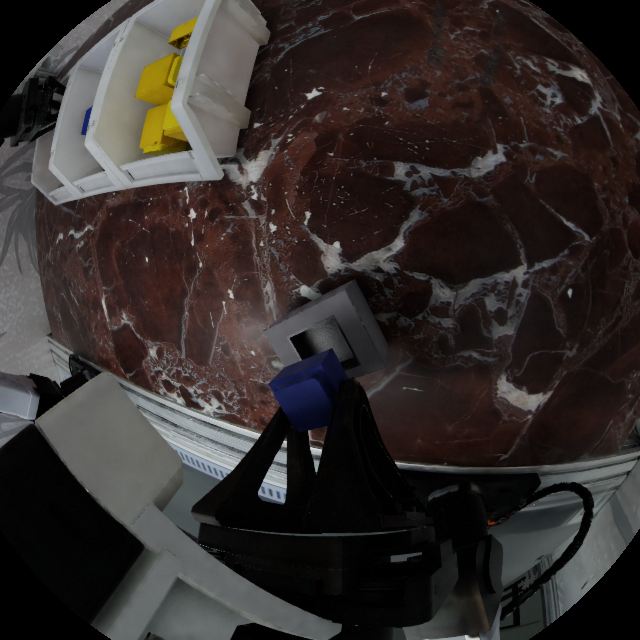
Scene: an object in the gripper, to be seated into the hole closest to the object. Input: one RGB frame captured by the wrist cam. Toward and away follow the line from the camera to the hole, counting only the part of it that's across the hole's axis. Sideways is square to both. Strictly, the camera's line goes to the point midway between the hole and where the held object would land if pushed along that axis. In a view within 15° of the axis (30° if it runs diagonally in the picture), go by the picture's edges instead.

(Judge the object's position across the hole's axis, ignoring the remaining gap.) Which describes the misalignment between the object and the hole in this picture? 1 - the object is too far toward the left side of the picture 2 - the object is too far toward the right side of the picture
2
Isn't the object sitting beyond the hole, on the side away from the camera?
Yes
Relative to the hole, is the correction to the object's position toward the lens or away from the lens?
Toward the lens
